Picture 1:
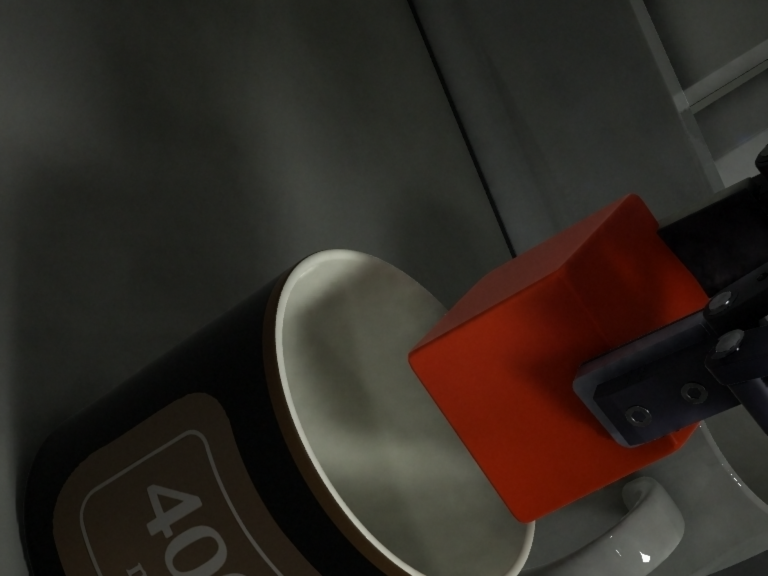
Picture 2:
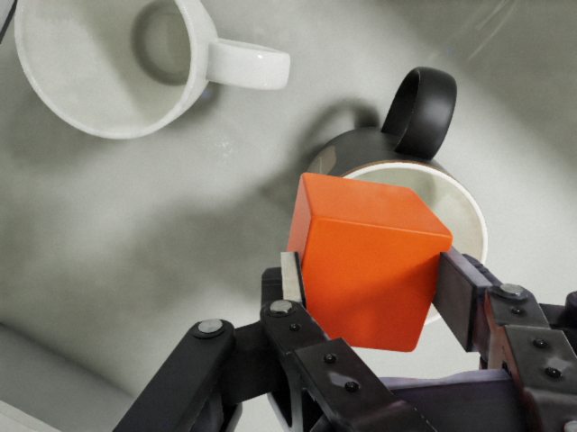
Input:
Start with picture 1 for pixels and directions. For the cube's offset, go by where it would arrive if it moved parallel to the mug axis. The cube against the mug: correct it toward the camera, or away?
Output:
toward the camera
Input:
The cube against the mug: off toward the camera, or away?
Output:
away
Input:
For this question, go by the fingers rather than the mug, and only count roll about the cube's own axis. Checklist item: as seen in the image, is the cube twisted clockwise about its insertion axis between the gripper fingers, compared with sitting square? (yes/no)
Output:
Yes
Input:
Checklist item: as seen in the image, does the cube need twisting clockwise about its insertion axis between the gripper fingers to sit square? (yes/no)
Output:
No
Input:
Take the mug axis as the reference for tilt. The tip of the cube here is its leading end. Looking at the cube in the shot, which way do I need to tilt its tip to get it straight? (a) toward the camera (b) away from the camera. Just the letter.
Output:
a
